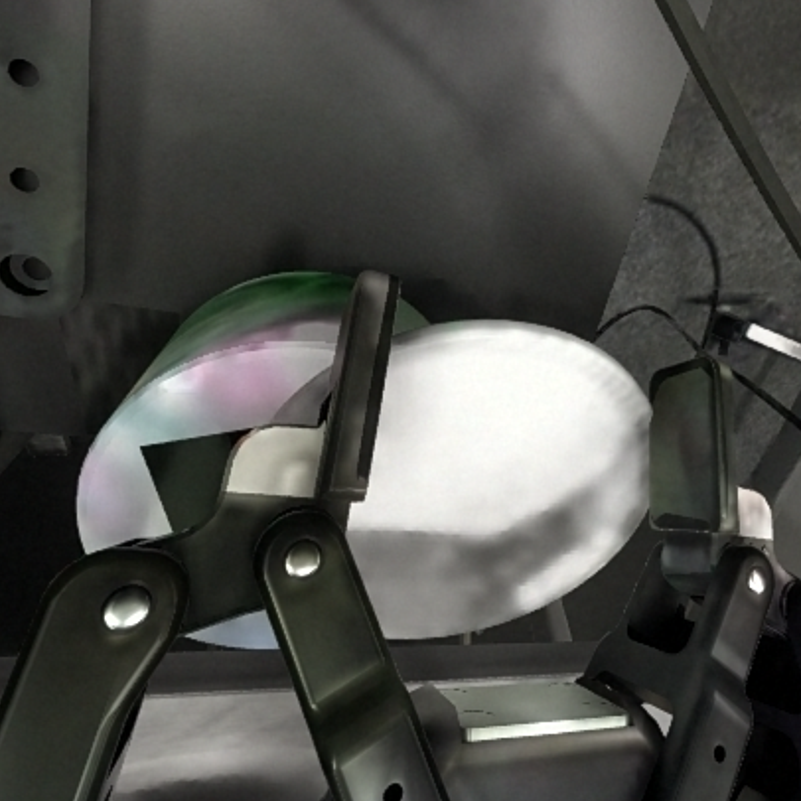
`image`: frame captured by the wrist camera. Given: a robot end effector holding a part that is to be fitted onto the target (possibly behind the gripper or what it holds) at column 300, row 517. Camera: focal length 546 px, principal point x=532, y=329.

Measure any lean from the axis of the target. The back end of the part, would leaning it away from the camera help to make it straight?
No
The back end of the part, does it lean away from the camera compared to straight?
Yes
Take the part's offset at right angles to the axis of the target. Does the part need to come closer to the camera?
No.
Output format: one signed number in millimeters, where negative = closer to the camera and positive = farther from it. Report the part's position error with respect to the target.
-9.9
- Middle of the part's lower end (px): x=466, y=492
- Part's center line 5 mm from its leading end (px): x=469, y=507
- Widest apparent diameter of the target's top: 409 px
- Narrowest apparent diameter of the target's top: 299 px
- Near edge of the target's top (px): x=280, y=348
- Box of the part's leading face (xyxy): [242, 317, 651, 618]
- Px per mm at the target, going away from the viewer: 3.0
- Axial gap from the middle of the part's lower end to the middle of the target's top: 10.6 mm
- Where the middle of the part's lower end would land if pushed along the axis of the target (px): x=460, y=467
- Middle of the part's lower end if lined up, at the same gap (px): x=296, y=546
